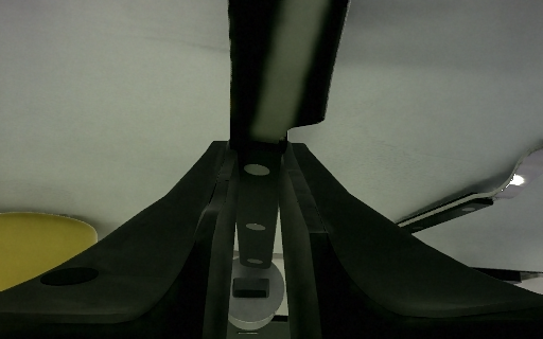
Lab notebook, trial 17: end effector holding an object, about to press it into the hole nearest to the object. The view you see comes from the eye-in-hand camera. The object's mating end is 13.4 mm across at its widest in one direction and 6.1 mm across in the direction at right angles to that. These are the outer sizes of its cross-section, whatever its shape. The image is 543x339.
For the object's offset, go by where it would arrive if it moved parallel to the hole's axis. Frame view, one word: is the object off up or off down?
up
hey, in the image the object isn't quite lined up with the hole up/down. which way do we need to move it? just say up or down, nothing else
down
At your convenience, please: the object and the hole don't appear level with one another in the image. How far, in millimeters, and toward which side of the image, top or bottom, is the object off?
Toward the top, 11 mm
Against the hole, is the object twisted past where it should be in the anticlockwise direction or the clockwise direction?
clockwise
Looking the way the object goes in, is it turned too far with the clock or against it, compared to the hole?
With it
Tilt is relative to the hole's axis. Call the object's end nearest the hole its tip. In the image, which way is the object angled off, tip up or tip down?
Tip down
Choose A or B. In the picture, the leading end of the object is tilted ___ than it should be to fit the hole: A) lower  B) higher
A
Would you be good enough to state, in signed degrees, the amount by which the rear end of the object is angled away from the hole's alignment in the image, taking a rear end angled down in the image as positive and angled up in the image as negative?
-3°
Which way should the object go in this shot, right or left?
It should go left.
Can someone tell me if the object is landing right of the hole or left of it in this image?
It's landing right of it.
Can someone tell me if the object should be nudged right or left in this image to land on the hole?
It should be nudged left.
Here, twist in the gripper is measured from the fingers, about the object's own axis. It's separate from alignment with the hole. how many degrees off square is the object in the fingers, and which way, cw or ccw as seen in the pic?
8° cw
